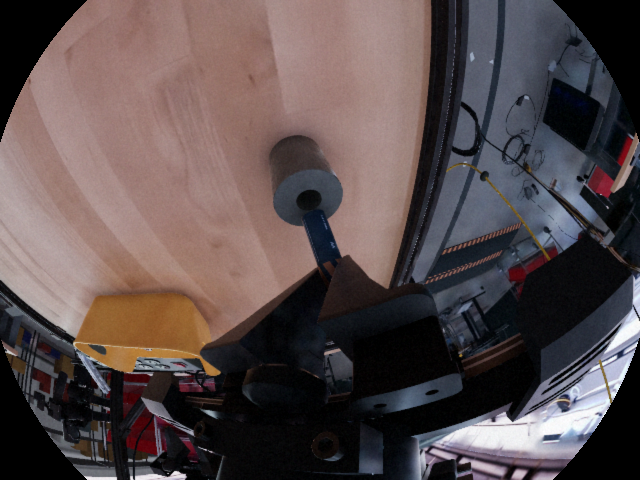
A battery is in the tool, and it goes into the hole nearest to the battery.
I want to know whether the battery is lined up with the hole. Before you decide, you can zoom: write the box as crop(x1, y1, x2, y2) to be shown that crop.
crop(250, 180, 370, 300)
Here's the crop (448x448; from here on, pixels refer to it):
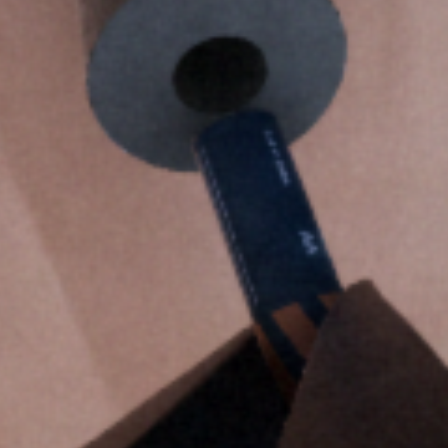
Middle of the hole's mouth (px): (220, 76)
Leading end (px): (234, 130)
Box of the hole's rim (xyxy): [172, 35, 267, 113]
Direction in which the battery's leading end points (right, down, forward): [-0.33, -0.90, 0.28]
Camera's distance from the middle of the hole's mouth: 13.3 cm
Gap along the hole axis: 4 mm
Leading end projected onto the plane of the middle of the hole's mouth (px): (228, 114)
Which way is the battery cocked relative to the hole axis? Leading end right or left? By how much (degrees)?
Left, 2°
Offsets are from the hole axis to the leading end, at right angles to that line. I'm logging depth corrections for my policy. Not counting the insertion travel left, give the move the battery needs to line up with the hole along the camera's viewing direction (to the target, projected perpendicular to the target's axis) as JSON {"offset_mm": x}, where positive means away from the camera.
{"offset_mm": -8}
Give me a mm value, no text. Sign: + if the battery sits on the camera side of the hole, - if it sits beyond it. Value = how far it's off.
-8
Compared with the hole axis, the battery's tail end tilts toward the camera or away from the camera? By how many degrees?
Away, 25°
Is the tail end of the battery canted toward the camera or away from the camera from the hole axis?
Away
